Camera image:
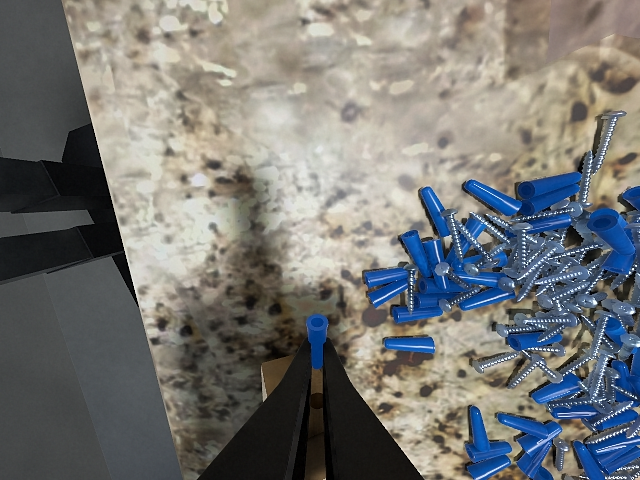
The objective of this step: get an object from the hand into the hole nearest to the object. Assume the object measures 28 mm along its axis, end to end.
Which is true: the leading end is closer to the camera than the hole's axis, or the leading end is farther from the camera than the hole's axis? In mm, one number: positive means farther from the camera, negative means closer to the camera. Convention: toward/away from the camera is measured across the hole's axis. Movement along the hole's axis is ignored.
+3.0
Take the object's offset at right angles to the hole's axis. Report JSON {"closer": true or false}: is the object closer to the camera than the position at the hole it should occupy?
{"closer": false}
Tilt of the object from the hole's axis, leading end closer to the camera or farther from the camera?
farther
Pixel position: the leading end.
[317, 365]
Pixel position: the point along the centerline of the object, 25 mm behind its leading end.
[317, 327]
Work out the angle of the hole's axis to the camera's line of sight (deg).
42.6 deg
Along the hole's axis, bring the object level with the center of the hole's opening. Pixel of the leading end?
[317, 395]
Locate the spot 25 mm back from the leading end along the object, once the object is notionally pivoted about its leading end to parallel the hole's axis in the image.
[317, 317]
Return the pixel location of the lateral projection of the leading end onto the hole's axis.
[317, 370]
